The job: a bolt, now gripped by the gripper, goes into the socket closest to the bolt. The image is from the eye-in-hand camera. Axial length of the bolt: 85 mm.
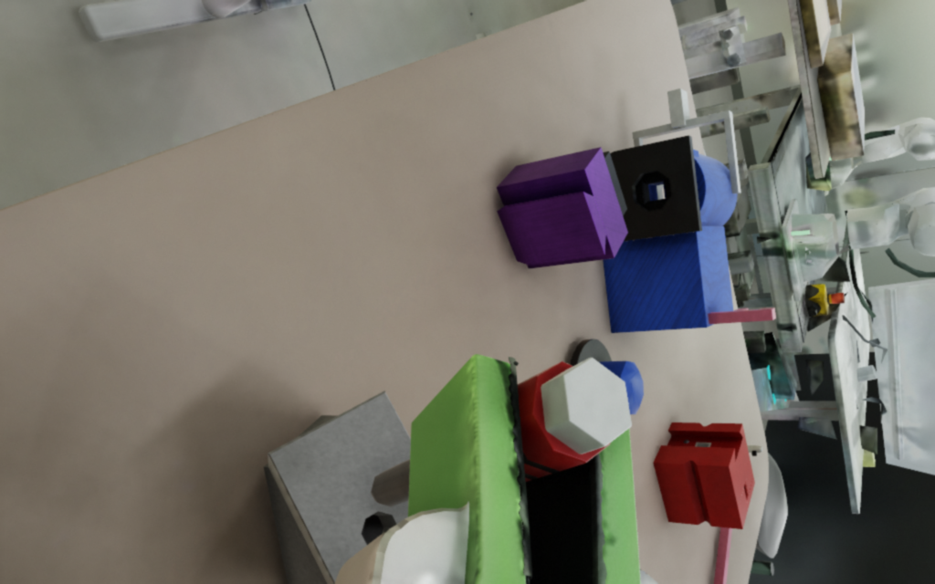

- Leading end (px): (380, 491)
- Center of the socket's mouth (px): (380, 530)
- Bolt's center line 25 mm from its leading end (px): (424, 473)
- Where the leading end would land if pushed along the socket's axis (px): (370, 494)
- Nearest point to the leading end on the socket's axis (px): (391, 531)
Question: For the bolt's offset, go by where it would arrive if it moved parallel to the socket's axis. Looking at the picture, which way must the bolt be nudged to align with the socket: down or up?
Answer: Down
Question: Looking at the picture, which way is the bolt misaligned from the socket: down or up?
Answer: Up
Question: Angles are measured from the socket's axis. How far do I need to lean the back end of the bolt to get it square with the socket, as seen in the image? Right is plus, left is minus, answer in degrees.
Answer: -13.9°
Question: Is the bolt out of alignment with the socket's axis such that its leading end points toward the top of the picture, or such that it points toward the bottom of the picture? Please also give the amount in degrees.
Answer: 6.9° down
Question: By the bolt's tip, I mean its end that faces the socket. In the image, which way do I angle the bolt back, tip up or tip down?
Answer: Tip up
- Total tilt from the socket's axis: 15.5°
